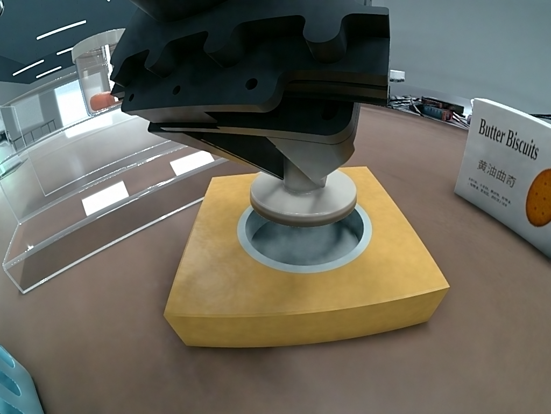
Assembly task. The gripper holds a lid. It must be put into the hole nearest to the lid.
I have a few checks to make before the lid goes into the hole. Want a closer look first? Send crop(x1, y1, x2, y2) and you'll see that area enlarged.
crop(180, 110, 390, 320)
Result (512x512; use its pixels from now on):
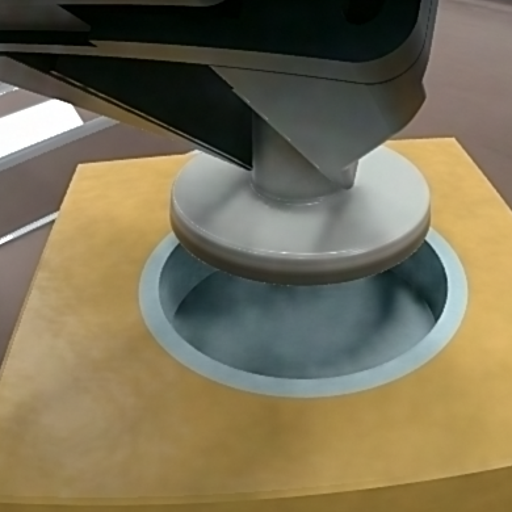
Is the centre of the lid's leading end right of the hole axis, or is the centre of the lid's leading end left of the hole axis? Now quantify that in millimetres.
left, 0.6 mm
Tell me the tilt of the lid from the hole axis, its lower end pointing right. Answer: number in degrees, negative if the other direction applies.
-1.2
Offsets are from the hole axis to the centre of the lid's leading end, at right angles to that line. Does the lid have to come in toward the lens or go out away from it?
in
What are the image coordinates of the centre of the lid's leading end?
(300, 205)
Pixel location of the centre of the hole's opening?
(303, 271)
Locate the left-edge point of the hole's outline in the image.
(160, 272)
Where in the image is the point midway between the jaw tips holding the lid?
(300, 152)
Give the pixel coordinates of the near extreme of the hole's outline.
(303, 379)
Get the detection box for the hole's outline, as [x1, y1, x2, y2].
[158, 198, 447, 378]
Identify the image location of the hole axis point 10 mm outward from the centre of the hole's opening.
(303, 234)
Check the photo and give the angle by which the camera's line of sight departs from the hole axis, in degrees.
52.8°
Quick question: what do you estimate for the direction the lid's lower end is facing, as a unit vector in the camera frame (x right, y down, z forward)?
[0.05, 0.83, 0.55]
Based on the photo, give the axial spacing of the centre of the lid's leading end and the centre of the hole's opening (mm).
7.9 mm
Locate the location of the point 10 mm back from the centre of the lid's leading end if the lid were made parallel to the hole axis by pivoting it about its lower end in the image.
(299, 168)
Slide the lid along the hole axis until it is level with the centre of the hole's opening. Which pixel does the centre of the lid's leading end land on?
(300, 233)
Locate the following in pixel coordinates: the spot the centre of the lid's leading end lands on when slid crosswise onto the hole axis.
(303, 242)
